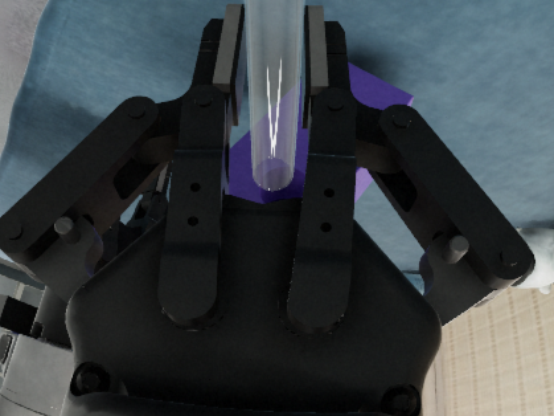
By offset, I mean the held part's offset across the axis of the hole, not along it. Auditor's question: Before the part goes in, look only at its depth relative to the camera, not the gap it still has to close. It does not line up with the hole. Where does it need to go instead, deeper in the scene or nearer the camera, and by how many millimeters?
Nearer the camera, 4.9 mm
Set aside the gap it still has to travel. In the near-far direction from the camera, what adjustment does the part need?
Move it nearer the camera.
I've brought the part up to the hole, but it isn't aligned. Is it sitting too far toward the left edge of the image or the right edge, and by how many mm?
The left edge, 5.7 mm
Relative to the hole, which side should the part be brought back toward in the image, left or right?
Right
